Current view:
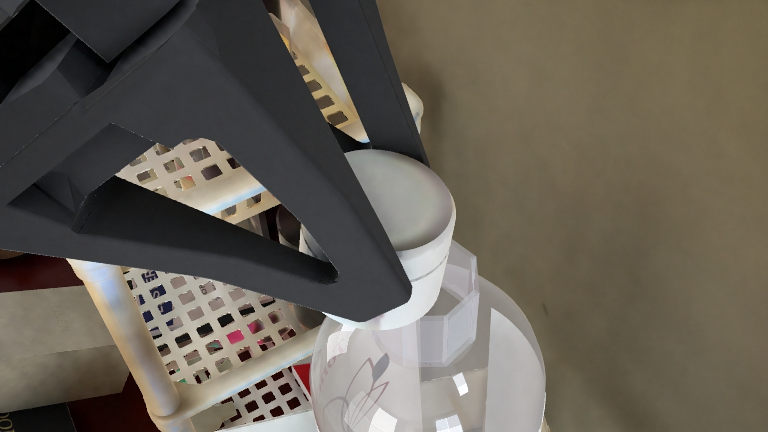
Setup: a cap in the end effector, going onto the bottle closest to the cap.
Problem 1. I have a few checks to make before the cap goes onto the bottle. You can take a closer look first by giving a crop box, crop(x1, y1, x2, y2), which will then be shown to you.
crop(140, 42, 530, 432)
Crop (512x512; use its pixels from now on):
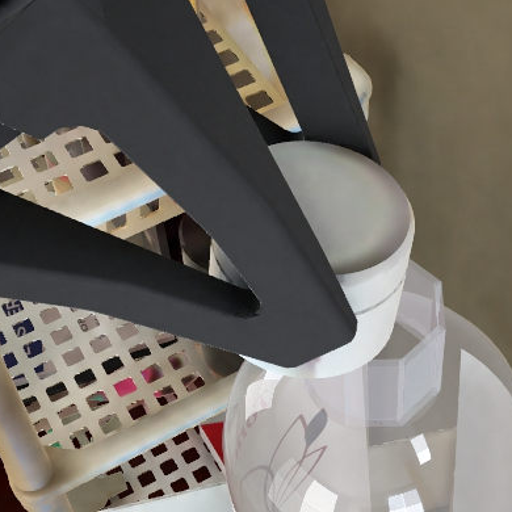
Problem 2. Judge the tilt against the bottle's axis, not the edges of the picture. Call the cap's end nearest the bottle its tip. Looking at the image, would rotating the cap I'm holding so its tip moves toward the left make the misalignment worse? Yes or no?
Yes
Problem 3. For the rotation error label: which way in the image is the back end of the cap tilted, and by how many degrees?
Right, 9.3°
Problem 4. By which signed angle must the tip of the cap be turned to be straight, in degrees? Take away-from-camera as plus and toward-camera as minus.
+5.4°
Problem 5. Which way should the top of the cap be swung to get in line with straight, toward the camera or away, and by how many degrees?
Toward the camera, 5.4°
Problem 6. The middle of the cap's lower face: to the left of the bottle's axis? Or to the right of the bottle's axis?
Left
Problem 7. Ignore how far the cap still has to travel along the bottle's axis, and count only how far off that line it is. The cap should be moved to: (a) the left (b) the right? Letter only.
b
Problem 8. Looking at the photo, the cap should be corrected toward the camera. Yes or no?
No
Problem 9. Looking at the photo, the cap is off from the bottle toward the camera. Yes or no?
Yes
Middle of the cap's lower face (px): (301, 302)
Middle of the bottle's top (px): (372, 306)
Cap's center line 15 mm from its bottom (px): (314, 241)
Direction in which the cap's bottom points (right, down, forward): [-0.14, 0.70, 0.70]
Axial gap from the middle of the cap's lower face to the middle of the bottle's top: 6.7 mm
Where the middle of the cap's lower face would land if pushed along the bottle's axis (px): (303, 325)
